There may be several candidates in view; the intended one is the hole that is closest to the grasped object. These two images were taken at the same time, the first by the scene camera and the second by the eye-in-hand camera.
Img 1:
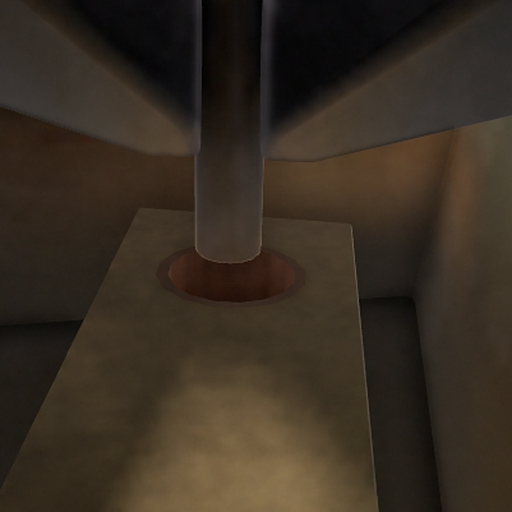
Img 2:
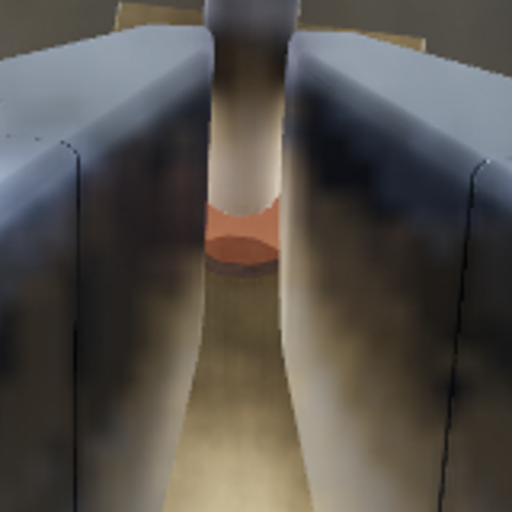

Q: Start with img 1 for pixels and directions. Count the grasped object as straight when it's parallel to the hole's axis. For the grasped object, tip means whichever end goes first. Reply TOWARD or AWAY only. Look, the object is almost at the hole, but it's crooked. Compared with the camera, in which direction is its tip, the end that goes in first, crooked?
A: TOWARD
